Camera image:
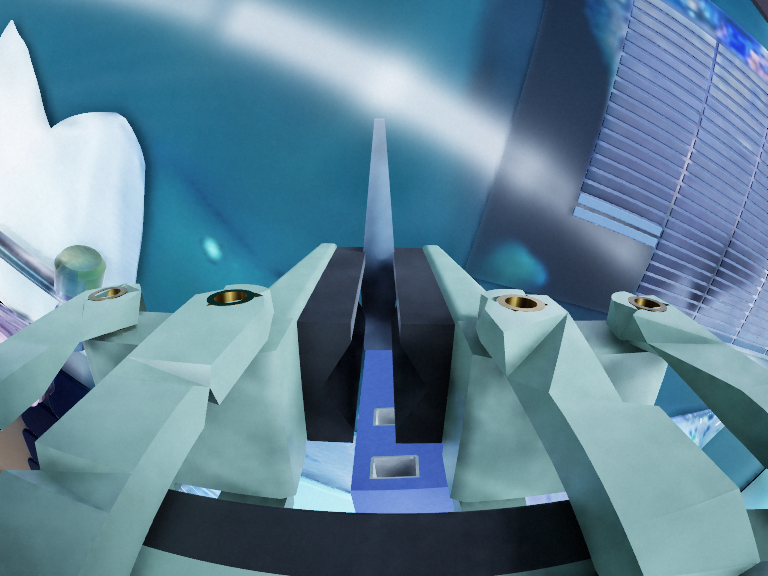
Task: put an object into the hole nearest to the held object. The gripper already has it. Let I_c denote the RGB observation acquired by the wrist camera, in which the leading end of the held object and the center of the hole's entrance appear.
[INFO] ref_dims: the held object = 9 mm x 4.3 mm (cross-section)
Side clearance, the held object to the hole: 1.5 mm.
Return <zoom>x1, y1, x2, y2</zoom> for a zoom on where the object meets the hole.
<zoom>250, 210, 530, 490</zoom>
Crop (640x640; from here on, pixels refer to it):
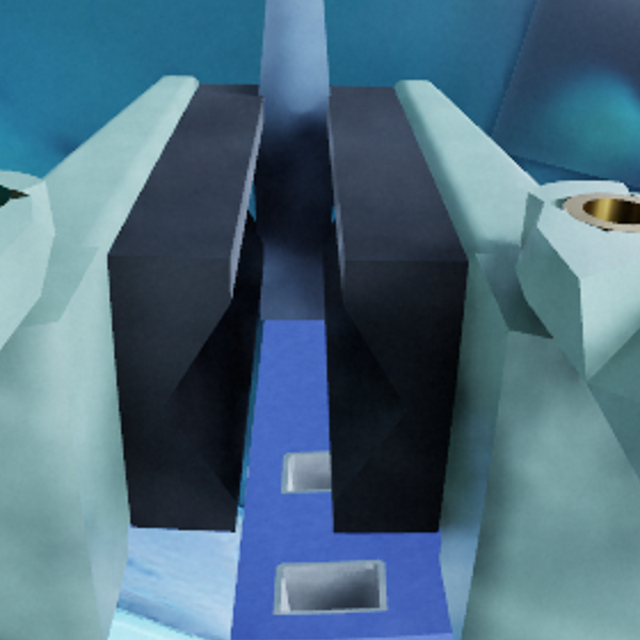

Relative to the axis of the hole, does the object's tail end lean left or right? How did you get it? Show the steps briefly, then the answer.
Leading end at [293, 311]
30 mm back along its center line: [294, 87]
If it were straight, that would be at [270, 83]
The difference has a component of 23.9 px right
At about 9.18 px/mm, that's 23.9 / 9.18 = 2.6 mm
Its tail end leans asin(2.6 / 30) = 5° that way, so its leading end points left
Final answer: Right

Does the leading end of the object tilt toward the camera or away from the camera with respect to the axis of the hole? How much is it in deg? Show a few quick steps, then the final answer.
Leading end at [293, 311]
30 mm back along its center line: [294, 87]
If it were straight, that would be at [270, 83]
The difference has a component of 4.7 px toward the camera
At about 3.04 px/mm, that's 4.7 / 3.04 = 1.5 mm
Its tail end leans asin(1.5 / 30) = 3° that way, so its leading end points away from the camera
Final answer: 3° away
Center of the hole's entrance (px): [330, 470]
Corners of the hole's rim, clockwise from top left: [289, 455], [372, 451], [374, 486], [287, 490]
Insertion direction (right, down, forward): [0.08, 0.90, 0.43]
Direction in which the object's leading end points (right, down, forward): [-0.01, 0.88, 0.47]
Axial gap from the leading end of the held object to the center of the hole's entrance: 27.8 mm
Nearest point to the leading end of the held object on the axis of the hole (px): [316, 310]
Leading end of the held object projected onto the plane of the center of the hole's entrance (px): [310, 471]
